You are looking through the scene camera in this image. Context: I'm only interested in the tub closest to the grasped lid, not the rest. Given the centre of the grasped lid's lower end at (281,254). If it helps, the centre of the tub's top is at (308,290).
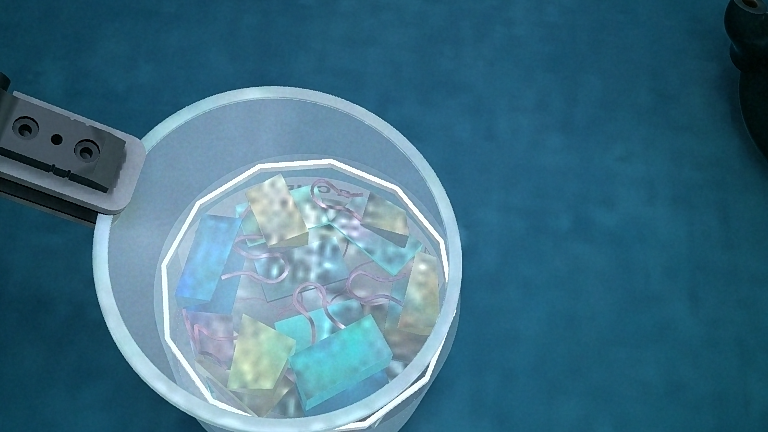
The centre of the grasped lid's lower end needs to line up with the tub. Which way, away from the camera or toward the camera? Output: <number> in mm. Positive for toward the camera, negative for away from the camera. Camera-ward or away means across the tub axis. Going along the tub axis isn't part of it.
-4.5
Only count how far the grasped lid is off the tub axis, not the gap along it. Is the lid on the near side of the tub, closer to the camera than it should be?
Yes
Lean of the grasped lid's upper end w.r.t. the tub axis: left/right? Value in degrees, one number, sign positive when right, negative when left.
4
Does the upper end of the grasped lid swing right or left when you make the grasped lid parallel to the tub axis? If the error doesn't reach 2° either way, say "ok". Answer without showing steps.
left
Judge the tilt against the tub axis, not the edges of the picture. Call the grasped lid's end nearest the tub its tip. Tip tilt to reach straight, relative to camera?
3° toward the camera.
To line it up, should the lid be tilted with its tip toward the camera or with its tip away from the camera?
Tilt it 3° with its tip toward the camera.
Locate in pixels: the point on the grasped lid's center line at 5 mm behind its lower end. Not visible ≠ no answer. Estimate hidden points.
(283,248)
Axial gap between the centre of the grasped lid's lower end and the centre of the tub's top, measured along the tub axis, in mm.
38.6 mm
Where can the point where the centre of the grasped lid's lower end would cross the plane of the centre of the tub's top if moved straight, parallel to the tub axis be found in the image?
(280,301)
